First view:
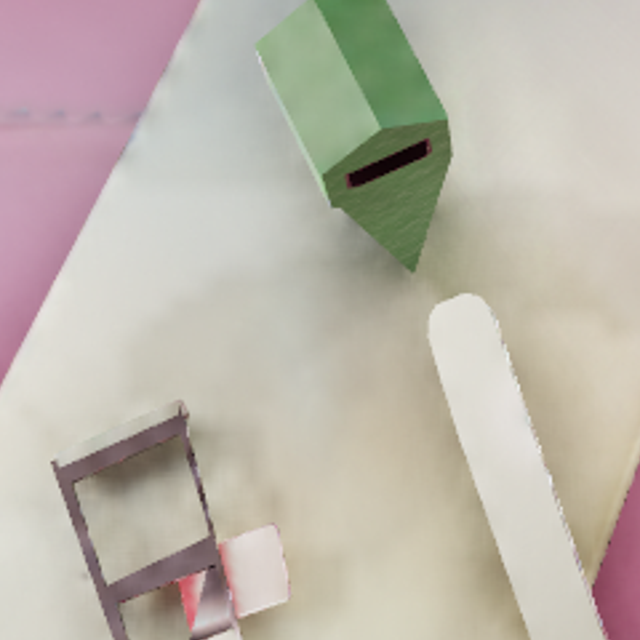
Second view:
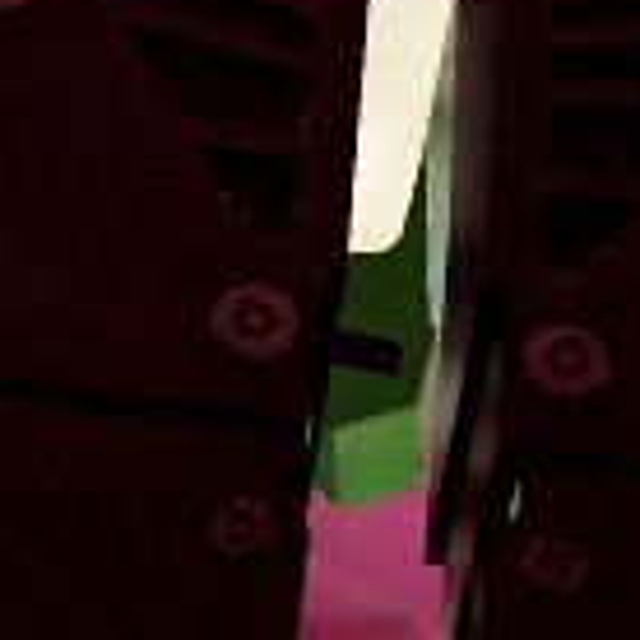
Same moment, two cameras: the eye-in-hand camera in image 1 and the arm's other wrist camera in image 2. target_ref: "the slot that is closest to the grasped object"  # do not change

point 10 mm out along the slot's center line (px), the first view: x=429, y=243
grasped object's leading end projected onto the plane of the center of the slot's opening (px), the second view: x=363, y=328
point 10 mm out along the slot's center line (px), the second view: x=350, y=298
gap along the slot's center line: 1.60 cm
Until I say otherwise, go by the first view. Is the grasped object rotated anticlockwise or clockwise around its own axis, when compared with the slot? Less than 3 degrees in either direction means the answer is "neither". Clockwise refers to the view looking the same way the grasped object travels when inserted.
anticlockwise
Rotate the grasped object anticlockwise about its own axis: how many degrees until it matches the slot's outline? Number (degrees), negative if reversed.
-15
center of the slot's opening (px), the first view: x=388, y=164
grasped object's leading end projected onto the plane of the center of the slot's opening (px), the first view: x=388, y=175
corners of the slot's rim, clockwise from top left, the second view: x=314, y=324, x=404, y=342, x=395, y=376, x=304, y=358
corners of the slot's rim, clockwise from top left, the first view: x=347, y=174, x=426, y=139, x=428, y=154, x=351, y=189
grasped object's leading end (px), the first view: x=453, y=300
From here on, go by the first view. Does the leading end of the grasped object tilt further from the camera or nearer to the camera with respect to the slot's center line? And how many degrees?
5 degrees nearer
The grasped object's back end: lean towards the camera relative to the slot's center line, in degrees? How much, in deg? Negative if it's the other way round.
-5
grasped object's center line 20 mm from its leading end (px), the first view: x=517, y=479
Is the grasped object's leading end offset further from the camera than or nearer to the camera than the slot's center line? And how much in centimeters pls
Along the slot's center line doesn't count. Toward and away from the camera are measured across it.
0.24 cm further
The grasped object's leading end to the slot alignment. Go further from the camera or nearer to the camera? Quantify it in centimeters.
0.24 cm nearer
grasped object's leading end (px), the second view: x=357, y=243
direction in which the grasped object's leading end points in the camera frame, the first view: [-0.34, -0.92, 0.18]
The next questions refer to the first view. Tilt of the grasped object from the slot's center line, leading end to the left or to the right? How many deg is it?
7 degrees right
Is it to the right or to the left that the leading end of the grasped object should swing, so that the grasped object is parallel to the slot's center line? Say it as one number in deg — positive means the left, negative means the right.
7
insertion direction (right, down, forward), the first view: [-0.45, -0.85, 0.27]
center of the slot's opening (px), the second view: x=354, y=350
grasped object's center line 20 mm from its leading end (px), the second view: x=381, y=109
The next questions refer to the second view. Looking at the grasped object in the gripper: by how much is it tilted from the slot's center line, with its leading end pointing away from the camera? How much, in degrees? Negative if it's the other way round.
-4
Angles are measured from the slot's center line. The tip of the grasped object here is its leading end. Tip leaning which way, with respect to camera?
Toward the camera.
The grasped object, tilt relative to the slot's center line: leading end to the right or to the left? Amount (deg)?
8 degrees left
